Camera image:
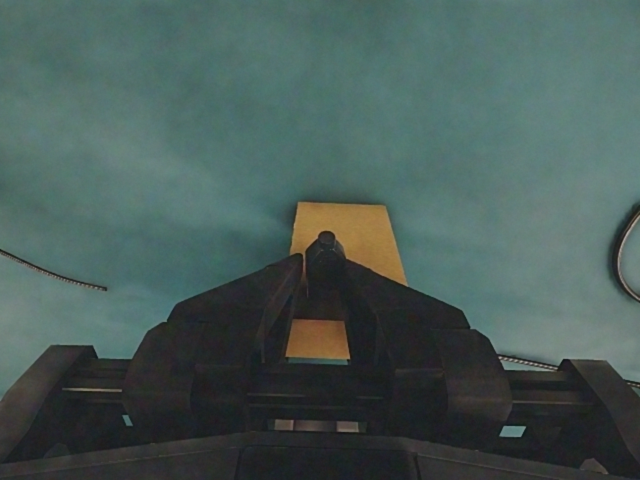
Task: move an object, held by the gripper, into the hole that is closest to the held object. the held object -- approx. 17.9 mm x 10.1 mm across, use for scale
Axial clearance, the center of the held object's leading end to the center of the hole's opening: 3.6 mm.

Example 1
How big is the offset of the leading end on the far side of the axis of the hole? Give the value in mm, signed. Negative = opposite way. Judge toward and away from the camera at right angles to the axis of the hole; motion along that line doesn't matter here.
0.2
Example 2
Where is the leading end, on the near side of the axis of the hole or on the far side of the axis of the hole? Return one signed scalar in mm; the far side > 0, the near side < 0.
0.2
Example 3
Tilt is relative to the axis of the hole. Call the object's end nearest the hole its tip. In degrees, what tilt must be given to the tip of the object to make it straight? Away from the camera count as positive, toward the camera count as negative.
-13°
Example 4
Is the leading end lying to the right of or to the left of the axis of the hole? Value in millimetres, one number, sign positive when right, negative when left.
-3.2
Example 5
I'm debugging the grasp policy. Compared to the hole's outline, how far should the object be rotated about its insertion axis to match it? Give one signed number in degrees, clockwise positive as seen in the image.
11°
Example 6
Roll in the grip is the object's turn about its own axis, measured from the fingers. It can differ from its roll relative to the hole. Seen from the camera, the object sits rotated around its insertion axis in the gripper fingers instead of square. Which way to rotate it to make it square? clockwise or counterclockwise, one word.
clockwise
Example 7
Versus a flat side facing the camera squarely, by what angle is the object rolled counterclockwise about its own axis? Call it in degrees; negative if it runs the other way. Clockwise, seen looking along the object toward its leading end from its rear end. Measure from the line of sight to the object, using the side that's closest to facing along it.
12
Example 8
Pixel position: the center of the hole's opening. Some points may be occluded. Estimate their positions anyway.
(330, 289)
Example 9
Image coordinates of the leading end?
(324, 283)
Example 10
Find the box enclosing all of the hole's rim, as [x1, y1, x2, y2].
[306, 278, 353, 301]
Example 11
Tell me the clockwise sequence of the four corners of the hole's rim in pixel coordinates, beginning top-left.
(307, 278), (352, 280), (353, 301), (306, 299)
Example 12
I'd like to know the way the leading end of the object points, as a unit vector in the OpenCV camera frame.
[-0.02, 0.66, 0.75]
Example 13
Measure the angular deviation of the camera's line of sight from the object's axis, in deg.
34
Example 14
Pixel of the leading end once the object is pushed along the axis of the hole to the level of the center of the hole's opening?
(323, 289)
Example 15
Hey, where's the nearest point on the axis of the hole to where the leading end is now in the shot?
(330, 284)
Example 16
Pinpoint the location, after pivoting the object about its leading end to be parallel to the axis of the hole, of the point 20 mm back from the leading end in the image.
(325, 252)
